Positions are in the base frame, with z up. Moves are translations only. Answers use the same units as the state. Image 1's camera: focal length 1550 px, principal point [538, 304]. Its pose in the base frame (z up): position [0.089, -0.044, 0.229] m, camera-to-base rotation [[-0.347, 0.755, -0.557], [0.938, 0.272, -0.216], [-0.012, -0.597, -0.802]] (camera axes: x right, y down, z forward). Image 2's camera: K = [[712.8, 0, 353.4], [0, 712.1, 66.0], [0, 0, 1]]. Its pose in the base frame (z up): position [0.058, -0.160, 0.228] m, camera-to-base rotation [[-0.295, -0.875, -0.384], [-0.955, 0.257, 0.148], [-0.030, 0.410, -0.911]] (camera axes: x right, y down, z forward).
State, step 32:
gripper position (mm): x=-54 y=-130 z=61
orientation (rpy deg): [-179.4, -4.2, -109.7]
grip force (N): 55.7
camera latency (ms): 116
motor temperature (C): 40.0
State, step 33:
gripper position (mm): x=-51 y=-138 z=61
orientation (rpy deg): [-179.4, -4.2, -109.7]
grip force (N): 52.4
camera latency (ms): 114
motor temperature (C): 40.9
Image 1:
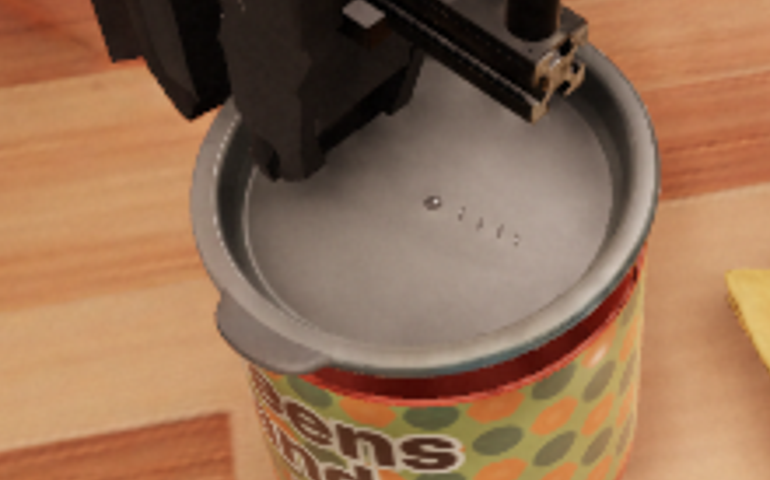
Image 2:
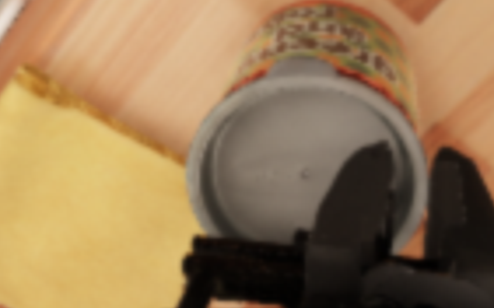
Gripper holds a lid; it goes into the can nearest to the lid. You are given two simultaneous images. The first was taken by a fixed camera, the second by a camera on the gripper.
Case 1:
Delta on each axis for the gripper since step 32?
x=3 y=-8 z=0

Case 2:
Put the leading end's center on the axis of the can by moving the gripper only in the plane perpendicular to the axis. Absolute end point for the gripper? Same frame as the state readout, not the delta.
x=-51 y=-138 z=61

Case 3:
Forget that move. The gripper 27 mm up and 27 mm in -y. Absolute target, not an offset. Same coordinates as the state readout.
x=-51 y=-165 z=88
